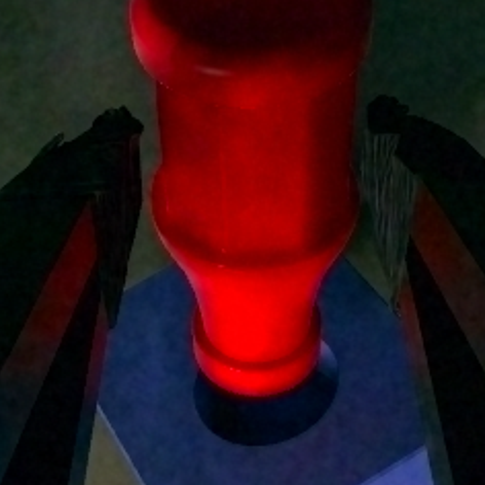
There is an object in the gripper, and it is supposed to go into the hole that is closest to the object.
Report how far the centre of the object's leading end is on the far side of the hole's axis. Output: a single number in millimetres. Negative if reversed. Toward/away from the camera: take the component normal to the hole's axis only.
+1.4
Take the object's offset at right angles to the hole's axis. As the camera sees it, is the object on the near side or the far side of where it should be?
the far side
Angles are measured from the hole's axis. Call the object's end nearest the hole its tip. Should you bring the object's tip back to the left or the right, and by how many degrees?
The right, 11°
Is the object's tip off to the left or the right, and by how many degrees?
The left, 11°
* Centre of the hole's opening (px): (265, 382)
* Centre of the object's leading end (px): (257, 348)
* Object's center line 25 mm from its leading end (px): (255, 255)
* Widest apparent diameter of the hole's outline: 148 px
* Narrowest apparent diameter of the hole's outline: 117 px
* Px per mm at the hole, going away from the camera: 4.2
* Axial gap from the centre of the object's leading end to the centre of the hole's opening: 8.9 mm
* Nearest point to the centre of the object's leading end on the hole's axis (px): (255, 355)
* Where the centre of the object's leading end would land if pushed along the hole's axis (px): (267, 376)
